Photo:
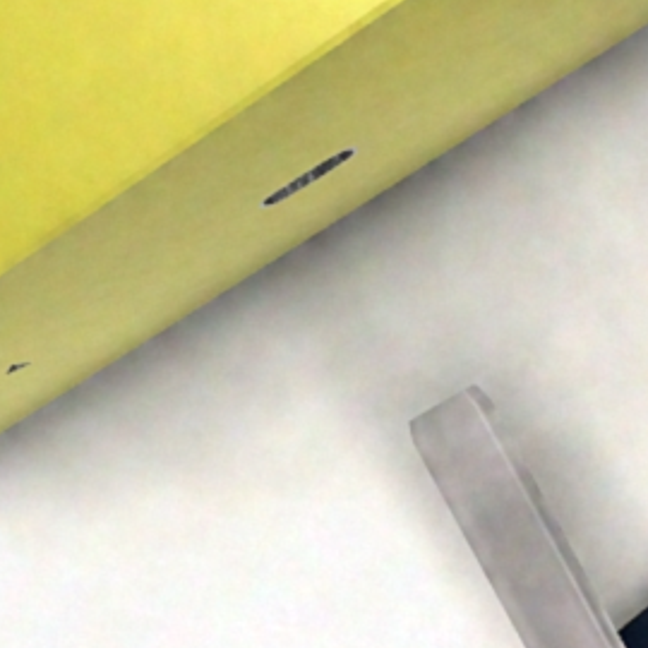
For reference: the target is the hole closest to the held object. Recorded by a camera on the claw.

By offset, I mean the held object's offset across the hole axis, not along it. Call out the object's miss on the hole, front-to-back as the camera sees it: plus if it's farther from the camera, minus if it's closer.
-3.1 mm

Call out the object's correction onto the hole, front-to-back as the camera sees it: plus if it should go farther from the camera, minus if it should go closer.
+3.1 mm

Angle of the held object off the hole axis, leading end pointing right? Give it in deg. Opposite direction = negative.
1

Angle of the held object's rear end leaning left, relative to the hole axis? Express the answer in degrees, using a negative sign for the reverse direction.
1

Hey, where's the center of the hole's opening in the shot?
[308, 177]

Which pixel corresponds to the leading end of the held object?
[441, 403]

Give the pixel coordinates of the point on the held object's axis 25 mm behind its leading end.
[538, 581]

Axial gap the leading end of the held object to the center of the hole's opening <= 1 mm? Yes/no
No

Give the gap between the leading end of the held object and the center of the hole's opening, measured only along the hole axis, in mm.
31.6 mm

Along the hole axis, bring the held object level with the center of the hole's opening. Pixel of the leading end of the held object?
[306, 169]

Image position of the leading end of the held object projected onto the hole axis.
[439, 405]
